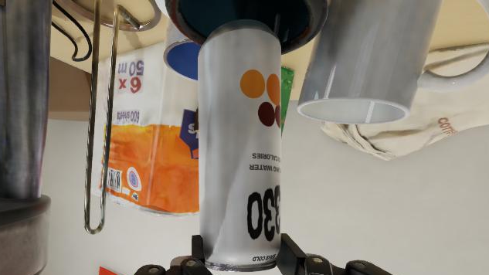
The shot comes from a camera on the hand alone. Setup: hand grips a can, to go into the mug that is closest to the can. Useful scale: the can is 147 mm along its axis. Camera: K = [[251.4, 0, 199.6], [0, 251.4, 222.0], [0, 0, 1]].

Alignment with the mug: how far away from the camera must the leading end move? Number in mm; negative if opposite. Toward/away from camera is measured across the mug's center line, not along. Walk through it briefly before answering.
Leading end at (238, 45), mug at (241, 23)
Gap along the axis ≈ 14.7 mm
Pushed straight in, it lands at (242, 20)
Its miss has a component of 3.3 px nearer to the camera
Scale that way ≈ 0.87 px/mm
Offset = 3.3 / 0.87 = 3.8 mm
Final answer: +3.8

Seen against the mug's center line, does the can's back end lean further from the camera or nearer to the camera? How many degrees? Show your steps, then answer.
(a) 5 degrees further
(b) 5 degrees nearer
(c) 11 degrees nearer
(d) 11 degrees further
If it were straight, the can would be seen about 67° from end-on
It's seen about 56° from end-on
Its back end leans 67 - 56 = 11° nearer to the camera, so its leading end points further from the camera
Final answer: c

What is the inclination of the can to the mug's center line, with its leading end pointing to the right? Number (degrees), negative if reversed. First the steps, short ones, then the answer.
Leading end at (238, 45)
50 mm back along its center line: (239, 120)
If it were straight, that would be at (225, 123)
The difference has a component of 13.4 px to the right
At about 1.45 px/mm, that's 13.4 / 1.45 = 9.2 mm
Its back end leans asin(9.2 / 50) = 11° that way, so its leading end points to the left
Final answer: -11

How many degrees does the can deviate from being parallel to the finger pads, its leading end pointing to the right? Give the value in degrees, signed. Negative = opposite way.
-1
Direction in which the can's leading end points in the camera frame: [-0.02, -1.00, -0.02]
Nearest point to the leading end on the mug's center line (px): (237, 47)
